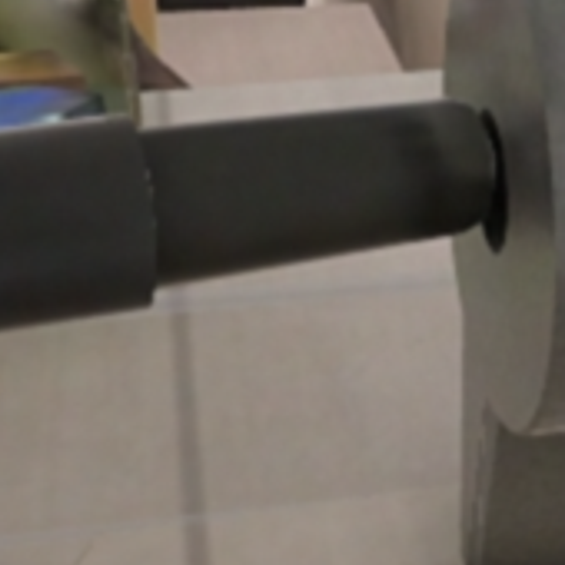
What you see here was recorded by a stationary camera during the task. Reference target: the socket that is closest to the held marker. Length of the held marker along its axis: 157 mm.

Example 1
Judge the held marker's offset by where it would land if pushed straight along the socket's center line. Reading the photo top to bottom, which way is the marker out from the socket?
Toward the top
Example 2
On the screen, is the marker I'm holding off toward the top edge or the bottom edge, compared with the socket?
top
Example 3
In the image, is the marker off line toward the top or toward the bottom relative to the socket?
Toward the top
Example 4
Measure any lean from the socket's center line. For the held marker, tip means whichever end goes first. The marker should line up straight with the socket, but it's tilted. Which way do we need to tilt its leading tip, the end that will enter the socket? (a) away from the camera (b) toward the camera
b
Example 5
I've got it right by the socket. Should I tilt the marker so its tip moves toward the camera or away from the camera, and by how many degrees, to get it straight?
Tip toward the camera, 12°
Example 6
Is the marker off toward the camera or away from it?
toward
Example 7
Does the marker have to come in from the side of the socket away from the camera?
No
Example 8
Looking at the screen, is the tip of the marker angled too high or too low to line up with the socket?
Too high
